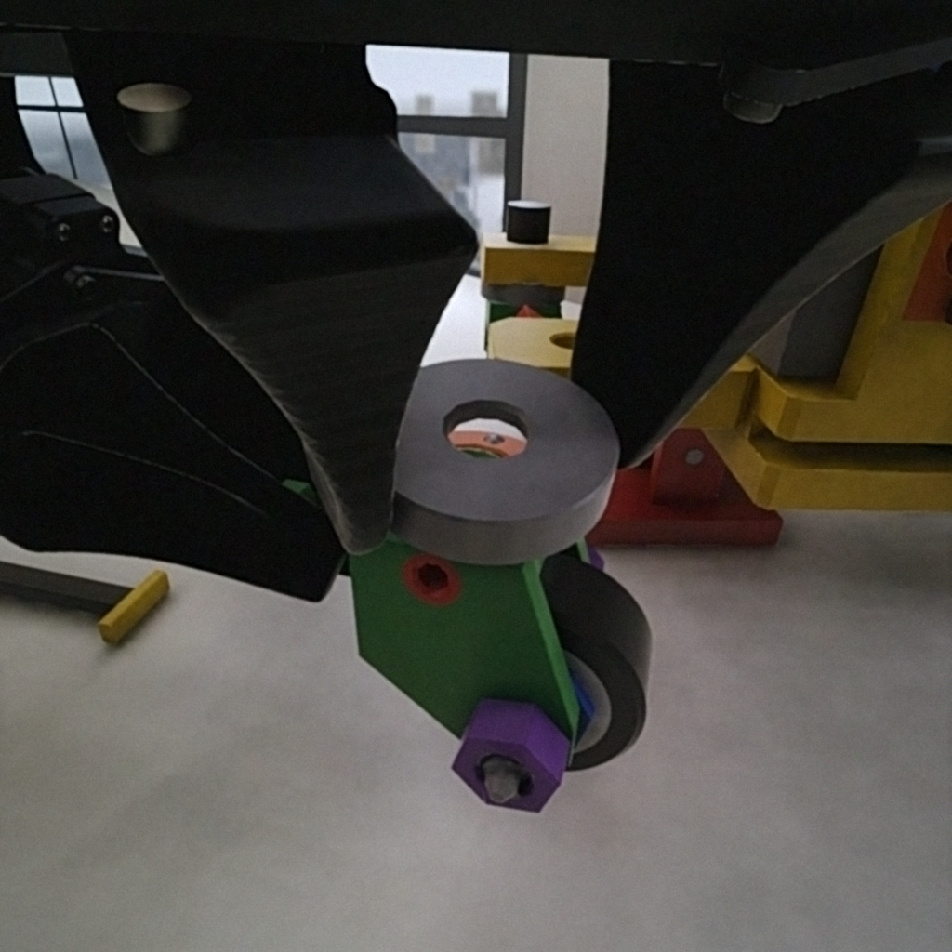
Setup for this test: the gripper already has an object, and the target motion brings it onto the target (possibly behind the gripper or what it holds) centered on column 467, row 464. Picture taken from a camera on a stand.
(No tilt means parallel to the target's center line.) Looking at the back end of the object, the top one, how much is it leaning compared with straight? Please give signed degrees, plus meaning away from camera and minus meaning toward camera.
-13°
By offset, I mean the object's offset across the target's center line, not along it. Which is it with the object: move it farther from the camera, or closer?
Move it farther from the camera, 18.4 mm.
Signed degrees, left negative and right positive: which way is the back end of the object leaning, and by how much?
+2°
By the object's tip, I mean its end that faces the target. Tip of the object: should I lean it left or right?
Right.
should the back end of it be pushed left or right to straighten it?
left
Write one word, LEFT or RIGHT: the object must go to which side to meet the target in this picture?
LEFT
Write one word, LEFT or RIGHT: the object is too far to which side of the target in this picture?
RIGHT
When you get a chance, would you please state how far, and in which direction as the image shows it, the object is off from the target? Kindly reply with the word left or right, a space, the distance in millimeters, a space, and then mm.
right 3.7 mm
